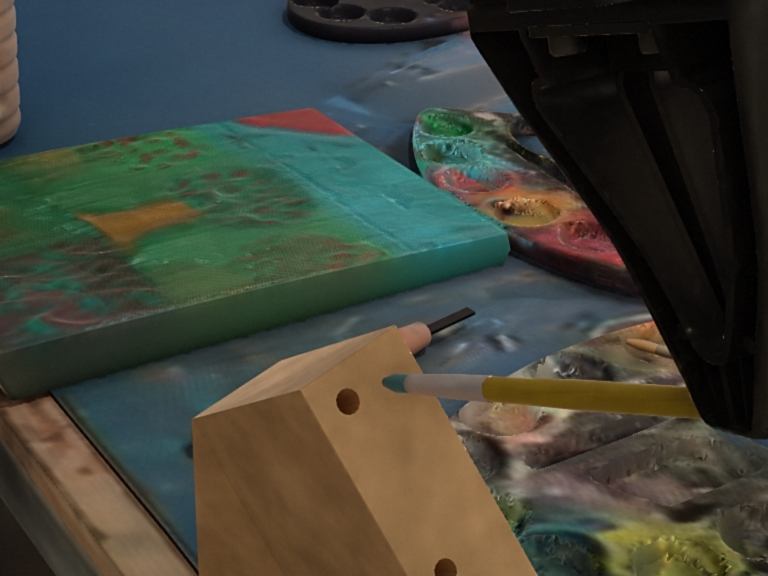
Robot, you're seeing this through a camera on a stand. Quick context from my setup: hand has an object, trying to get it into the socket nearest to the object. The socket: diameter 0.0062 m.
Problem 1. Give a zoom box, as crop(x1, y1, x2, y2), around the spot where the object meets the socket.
crop(310, 320, 460, 470)
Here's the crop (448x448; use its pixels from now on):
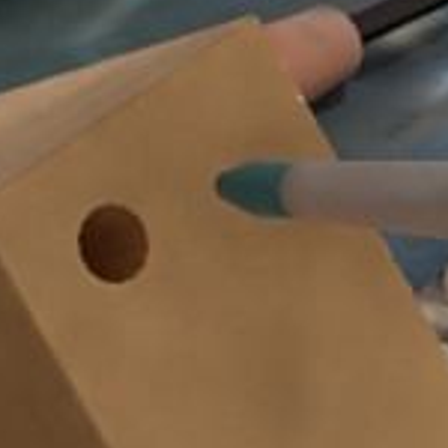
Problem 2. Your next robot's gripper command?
Tilt the object's tail end 9° up in the image and 2° away from the camera, pivoting on its leading end. Move the object 2.3 mm down in the image and 4.2 mm toward the camera. Then slide it straight in.
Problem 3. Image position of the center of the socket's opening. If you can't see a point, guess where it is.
[113, 243]
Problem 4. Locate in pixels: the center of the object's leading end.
[224, 185]
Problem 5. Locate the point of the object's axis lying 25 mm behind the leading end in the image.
[397, 197]
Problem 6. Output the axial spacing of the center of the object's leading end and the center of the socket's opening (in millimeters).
11.3 mm
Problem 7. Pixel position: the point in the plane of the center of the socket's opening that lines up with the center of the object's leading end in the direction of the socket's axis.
[152, 203]
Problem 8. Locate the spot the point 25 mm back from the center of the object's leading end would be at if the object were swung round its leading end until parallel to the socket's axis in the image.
[398, 140]
